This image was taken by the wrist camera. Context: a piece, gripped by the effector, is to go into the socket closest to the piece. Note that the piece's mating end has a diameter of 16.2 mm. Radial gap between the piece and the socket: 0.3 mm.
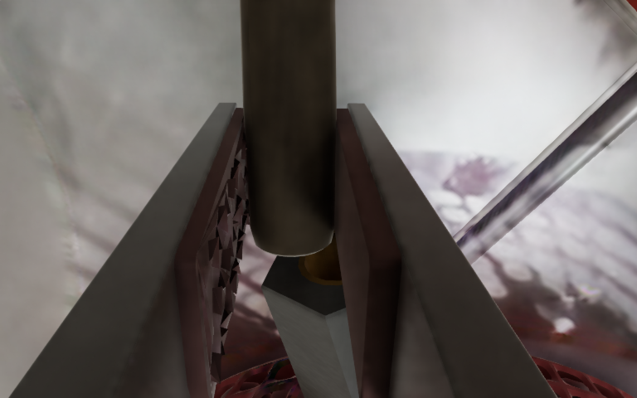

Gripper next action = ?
Swing the piece's rear end 15.7° to the left and 10.5° nearer to the camera, pivoting on its leading end. Shift the piece 9 mm to the right and 1 mm further from the camera. Then slide it straight in.
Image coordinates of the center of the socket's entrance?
(346, 252)
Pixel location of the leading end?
(293, 244)
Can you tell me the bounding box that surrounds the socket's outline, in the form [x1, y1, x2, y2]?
[304, 228, 388, 280]
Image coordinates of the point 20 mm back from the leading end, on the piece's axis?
(291, 139)
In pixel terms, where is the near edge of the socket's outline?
(355, 277)
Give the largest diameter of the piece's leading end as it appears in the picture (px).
78
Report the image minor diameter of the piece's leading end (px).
28
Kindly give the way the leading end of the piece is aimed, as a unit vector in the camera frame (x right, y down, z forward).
[0.01, 0.96, 0.27]
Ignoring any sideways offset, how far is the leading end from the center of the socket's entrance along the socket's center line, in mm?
6 mm
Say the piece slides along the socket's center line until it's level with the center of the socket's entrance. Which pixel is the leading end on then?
(301, 268)
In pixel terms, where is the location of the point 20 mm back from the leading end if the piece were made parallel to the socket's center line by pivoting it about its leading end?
(261, 149)
